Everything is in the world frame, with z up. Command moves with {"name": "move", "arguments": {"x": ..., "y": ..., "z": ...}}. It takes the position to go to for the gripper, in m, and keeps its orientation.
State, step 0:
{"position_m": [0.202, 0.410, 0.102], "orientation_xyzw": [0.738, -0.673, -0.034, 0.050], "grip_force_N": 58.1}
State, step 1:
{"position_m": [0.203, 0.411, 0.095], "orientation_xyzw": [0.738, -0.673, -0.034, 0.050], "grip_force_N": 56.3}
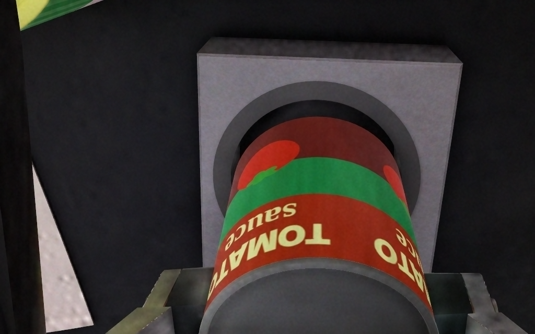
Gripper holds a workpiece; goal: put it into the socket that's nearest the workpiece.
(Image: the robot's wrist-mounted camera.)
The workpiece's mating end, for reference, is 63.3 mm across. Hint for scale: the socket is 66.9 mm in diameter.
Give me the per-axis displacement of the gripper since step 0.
[0.001, 0.001, -0.007]

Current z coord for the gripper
0.095

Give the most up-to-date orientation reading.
[0.738, -0.673, -0.034, 0.050]
